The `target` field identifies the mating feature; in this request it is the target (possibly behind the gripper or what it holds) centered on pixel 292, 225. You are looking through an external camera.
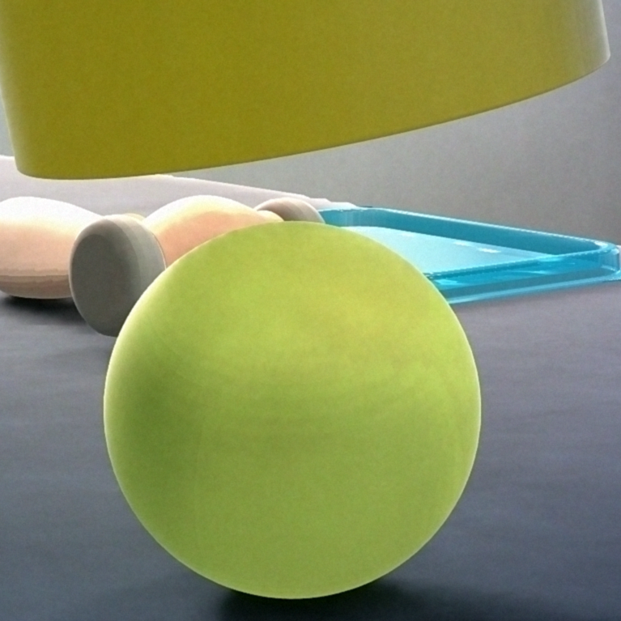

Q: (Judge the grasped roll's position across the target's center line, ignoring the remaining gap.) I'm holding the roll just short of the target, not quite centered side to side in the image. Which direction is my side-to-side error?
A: Rightward.
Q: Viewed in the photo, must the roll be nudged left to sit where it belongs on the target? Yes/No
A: Yes
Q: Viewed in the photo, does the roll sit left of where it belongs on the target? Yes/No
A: No
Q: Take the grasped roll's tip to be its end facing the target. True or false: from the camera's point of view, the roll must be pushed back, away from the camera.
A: False
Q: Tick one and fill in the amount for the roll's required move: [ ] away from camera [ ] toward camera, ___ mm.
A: Toward camera, 6.3 mm
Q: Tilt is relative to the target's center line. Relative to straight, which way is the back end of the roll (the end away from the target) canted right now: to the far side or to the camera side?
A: Camera side
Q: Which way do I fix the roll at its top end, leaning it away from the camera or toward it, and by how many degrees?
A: Away from the camera, 2°
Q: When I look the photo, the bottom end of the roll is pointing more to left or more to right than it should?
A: right
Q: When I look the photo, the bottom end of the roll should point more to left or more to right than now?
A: left
